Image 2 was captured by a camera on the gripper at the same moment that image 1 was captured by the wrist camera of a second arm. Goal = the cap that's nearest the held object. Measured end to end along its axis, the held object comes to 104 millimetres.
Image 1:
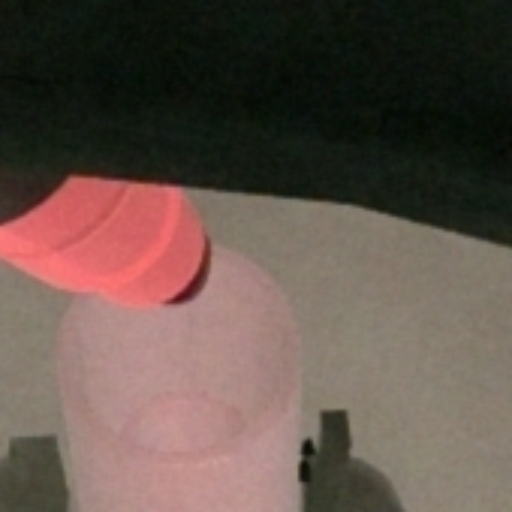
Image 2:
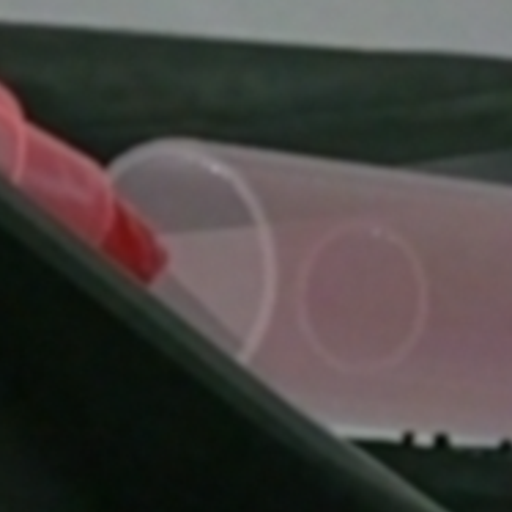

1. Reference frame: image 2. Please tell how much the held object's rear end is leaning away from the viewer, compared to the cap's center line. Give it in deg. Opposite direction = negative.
11
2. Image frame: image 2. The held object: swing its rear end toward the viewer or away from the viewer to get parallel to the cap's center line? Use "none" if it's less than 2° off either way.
Toward
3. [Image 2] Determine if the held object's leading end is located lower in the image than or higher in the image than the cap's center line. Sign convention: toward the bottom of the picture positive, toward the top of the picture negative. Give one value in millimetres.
0.3
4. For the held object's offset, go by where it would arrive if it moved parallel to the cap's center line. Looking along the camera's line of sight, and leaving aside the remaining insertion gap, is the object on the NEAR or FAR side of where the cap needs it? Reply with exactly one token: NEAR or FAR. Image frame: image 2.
NEAR
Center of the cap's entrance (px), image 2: (169,271)
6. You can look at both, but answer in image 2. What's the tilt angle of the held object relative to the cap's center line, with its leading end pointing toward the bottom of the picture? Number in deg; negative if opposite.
15
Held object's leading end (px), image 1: (190,282)
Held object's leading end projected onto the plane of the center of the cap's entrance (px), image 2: (206,282)
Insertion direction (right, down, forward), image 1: [0.01, 0.48, 0.87]
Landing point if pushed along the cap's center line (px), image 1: (192,312)
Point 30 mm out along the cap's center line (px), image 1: (158,58)
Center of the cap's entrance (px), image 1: (178,350)
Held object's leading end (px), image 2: (157,275)
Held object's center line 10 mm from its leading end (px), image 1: (123,222)
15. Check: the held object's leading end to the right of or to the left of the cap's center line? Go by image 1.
Right
